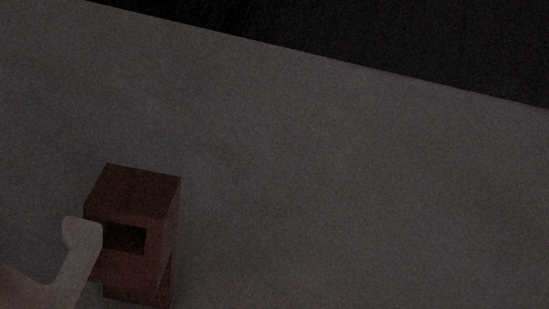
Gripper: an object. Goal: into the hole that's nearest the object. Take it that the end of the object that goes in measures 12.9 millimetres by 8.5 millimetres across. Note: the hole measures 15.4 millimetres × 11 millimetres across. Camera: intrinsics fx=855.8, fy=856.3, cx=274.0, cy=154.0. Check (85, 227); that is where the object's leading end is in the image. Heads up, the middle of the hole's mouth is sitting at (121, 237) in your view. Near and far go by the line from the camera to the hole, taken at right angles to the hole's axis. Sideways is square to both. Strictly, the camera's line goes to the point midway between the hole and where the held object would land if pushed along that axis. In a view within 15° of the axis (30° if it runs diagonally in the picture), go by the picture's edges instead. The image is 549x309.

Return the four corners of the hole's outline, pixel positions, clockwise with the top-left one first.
(99, 219), (146, 228), (143, 255), (97, 246)
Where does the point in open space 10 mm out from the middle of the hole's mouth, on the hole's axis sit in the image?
(113, 255)
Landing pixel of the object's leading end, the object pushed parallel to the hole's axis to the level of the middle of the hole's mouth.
(93, 212)
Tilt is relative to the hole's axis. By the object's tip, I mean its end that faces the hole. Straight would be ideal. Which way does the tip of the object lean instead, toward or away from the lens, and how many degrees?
Toward the lens, 16°
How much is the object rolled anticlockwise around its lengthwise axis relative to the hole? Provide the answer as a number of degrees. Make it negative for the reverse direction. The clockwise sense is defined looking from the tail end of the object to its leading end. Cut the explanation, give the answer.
-2
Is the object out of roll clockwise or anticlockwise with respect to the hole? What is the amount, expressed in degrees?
2 deg clockwise
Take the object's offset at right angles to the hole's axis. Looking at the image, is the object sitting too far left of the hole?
Yes
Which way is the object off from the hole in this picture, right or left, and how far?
Left, 12 mm
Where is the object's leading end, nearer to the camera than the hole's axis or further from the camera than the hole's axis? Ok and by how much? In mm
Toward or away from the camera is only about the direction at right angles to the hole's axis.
5 mm nearer
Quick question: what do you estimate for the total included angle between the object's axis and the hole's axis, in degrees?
16
